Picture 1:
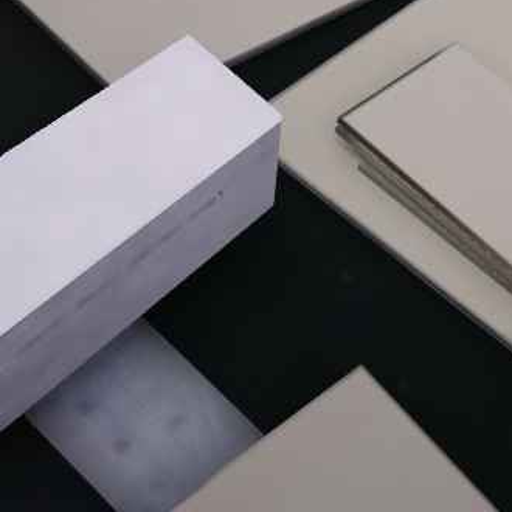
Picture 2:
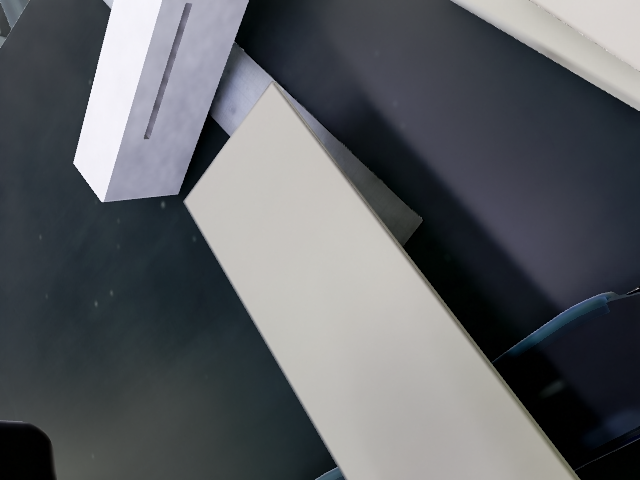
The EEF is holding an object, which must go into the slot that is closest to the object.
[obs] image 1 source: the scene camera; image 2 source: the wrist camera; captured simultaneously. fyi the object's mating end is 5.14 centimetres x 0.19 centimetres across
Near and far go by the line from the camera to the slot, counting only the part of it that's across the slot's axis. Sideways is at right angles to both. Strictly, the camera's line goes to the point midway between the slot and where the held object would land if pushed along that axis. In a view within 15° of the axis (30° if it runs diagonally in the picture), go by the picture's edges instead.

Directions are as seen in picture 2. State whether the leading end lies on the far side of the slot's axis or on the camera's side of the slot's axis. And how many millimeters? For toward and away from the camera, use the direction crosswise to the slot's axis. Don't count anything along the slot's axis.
far side, 3.4 mm

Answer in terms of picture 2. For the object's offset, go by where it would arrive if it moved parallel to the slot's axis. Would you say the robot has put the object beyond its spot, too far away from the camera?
Yes

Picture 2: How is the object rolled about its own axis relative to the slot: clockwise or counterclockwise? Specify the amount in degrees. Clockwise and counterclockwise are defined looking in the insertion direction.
clockwise, 13 degrees

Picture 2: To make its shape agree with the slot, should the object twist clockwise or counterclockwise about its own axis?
counterclockwise

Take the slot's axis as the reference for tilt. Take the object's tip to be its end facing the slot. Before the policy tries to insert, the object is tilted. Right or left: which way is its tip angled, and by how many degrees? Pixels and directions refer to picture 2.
Right, 7 degrees
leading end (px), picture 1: (243, 453)
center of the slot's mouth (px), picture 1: (101, 288)
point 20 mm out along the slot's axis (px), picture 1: (185, 368)
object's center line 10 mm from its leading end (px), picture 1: (283, 500)
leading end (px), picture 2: (227, 144)
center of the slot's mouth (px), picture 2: (166, 75)
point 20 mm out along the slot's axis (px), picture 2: (197, 108)
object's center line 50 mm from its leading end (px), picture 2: (305, 262)
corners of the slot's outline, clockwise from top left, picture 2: (185, 2), (192, 3), (149, 139), (143, 139)
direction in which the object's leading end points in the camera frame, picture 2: [-0.51, -0.73, 0.46]
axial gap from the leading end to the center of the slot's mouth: 36.3 mm
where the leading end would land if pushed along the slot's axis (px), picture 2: (169, 82)
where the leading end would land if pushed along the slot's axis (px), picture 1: (89, 304)

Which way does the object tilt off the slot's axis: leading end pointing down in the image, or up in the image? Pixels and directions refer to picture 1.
up

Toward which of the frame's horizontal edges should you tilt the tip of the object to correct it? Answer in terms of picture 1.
Toward the bottom edge
